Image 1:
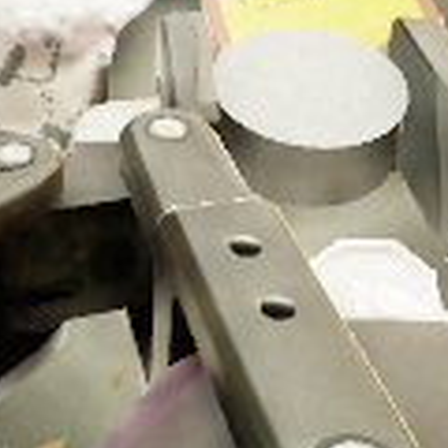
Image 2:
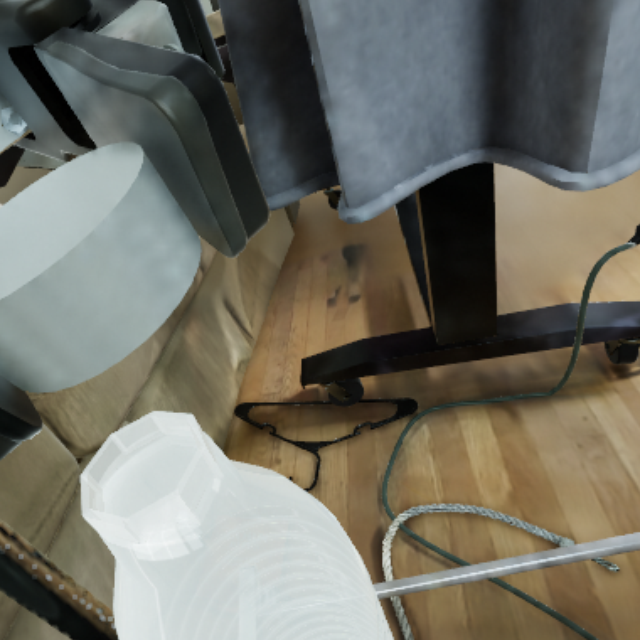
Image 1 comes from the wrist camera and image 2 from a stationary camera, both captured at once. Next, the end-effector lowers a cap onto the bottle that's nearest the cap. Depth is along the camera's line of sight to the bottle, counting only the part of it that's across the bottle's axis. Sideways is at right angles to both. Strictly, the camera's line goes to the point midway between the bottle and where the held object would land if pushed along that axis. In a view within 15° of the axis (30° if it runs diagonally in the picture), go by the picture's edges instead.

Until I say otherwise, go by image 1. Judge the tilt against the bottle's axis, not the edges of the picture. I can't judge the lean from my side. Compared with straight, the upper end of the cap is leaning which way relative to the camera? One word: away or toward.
away
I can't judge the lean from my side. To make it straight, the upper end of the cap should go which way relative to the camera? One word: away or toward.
toward
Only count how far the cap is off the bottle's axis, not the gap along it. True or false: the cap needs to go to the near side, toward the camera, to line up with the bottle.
True
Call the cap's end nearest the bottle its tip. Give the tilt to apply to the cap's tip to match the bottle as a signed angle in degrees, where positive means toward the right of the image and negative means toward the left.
+10°
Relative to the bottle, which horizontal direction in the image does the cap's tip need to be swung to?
Right
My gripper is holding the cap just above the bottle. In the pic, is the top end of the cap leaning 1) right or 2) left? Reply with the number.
1
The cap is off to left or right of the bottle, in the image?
Left
